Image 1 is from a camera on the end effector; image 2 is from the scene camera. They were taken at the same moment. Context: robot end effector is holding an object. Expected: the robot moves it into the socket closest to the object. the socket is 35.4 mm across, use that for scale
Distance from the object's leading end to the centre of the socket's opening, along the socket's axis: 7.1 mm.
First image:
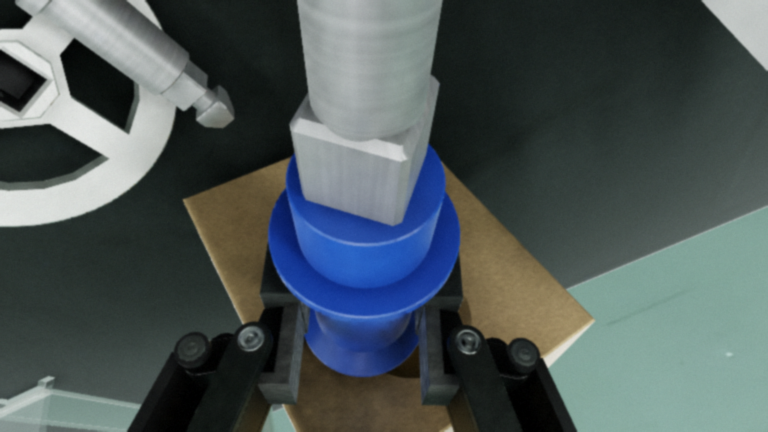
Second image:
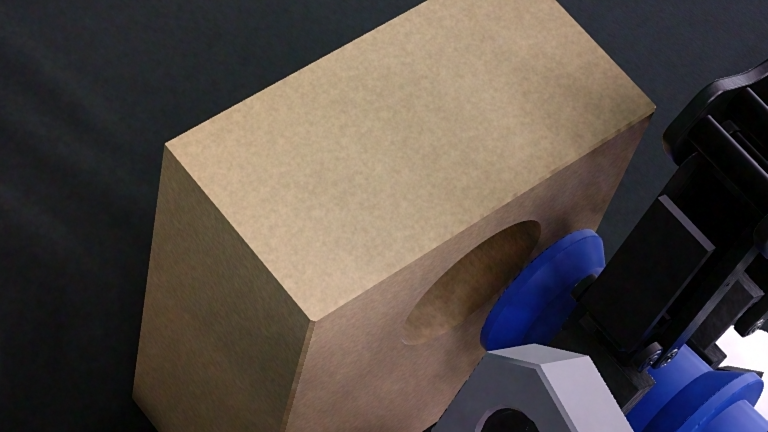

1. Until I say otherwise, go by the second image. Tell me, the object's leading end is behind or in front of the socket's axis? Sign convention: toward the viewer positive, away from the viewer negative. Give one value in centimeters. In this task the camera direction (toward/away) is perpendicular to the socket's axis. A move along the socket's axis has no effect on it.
-1.0
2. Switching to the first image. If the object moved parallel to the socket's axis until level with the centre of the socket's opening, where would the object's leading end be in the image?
[363, 325]
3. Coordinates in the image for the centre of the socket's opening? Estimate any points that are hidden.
[408, 314]
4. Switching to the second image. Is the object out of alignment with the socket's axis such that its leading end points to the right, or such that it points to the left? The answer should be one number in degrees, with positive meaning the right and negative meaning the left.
-5
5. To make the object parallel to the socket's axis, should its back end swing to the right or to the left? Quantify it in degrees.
left, 5°
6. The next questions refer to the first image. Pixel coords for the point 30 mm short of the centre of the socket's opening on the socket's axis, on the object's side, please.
[420, 257]
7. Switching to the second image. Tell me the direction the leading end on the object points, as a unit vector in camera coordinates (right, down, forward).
[-0.67, -0.65, 0.37]
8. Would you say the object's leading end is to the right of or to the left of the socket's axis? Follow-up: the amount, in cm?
right, 0.9 cm
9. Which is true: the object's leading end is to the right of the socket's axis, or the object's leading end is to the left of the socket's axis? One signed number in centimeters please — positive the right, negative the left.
+0.9
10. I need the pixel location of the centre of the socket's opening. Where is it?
[471, 283]
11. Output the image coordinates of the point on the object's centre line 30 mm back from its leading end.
[645, 391]
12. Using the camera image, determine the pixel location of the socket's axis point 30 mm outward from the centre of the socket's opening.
[571, 397]
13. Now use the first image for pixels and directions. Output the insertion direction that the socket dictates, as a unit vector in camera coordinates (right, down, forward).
[-0.05, 0.61, 0.79]
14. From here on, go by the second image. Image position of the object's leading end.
[537, 289]
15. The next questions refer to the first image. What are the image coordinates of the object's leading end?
[363, 314]
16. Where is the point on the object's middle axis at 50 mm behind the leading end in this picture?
[365, 210]
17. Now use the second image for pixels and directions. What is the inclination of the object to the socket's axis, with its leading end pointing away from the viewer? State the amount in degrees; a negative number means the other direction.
+2
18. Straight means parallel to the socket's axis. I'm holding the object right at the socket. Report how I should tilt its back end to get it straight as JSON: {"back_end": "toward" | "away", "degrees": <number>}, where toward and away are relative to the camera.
{"back_end": "away", "degrees": 2}
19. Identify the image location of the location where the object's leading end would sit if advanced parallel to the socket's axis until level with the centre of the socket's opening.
[514, 263]
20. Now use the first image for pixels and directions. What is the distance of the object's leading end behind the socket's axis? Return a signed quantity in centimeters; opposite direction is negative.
-0.5
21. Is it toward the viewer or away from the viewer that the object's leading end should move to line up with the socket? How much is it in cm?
away, 0.5 cm
